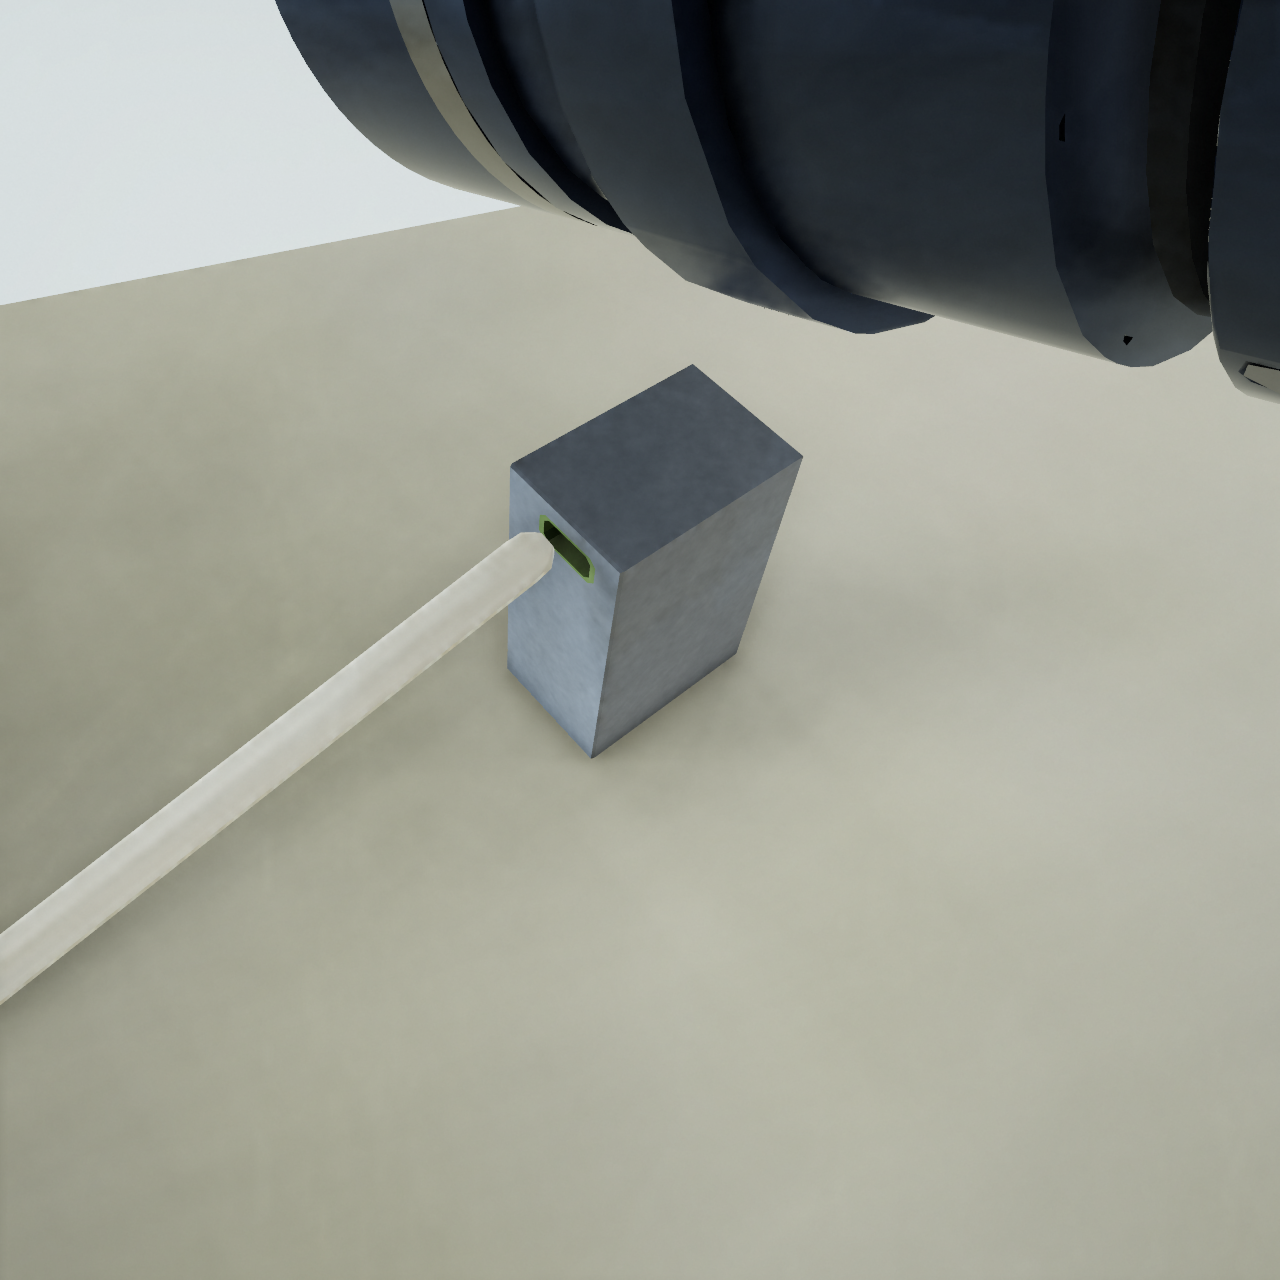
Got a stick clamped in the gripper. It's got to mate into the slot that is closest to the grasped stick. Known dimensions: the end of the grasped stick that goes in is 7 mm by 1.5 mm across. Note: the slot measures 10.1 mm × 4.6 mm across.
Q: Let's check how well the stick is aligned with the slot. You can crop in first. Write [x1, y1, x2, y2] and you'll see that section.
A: [390, 420, 660, 690]
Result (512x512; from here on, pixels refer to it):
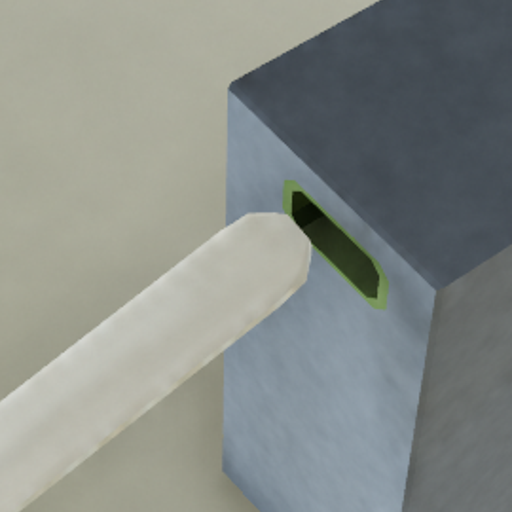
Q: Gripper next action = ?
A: Swing the stick's tail end 7° toward the top of the picture and 16° toward the viewer, pivoting on its leading end. Twist it 5° anticlockwise, as seen from its tail end. Shift the stick 2 mm toward the bottom of the picture and 5 mm away from the viewer. Then push it straight in.
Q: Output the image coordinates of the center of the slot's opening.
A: (334, 244)
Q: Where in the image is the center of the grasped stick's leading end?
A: (299, 230)
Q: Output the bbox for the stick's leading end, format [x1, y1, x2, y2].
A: [273, 200, 324, 259]
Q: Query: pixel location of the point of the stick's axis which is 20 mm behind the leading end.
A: (75, 404)
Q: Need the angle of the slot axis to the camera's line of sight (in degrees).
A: 65°
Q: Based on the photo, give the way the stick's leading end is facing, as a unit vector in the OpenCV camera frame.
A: [0.76, -0.62, 0.16]
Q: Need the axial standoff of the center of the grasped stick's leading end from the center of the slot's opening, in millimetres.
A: 4 mm
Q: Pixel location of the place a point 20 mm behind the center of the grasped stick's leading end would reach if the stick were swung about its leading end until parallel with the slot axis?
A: (66, 370)
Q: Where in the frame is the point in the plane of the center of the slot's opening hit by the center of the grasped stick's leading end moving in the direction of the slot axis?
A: (345, 202)
